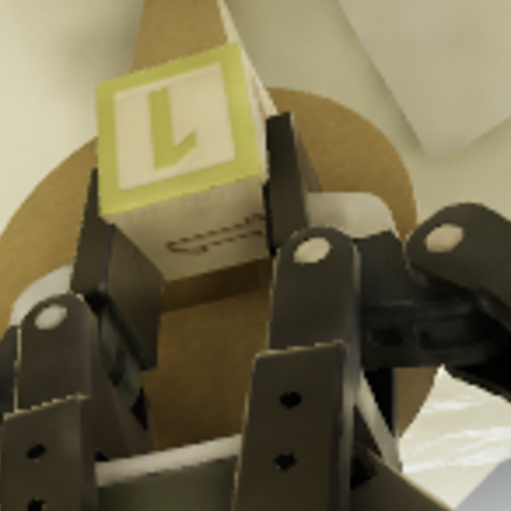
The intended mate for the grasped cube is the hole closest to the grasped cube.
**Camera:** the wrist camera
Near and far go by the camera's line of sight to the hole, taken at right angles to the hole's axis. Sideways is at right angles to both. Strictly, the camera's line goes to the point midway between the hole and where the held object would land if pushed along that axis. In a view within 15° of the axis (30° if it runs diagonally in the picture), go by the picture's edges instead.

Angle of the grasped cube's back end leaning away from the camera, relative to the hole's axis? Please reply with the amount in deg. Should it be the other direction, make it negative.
-11
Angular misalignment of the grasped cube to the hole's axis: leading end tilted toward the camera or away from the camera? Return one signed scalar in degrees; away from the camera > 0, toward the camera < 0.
11
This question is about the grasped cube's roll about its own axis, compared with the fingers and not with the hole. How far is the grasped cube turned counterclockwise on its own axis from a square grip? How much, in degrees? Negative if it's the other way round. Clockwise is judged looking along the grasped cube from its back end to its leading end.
-1
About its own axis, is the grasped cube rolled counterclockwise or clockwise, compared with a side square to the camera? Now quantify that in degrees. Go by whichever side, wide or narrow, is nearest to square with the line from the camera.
Clockwise, 21°
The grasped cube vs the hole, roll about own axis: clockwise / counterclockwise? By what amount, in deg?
0°
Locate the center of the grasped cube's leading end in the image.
(227, 202)
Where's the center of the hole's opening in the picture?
(182, 247)
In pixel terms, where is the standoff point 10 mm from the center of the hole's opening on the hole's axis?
(164, 218)
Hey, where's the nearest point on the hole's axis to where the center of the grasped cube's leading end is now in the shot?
(167, 222)
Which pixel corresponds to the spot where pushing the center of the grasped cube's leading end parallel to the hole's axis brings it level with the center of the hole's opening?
(241, 227)
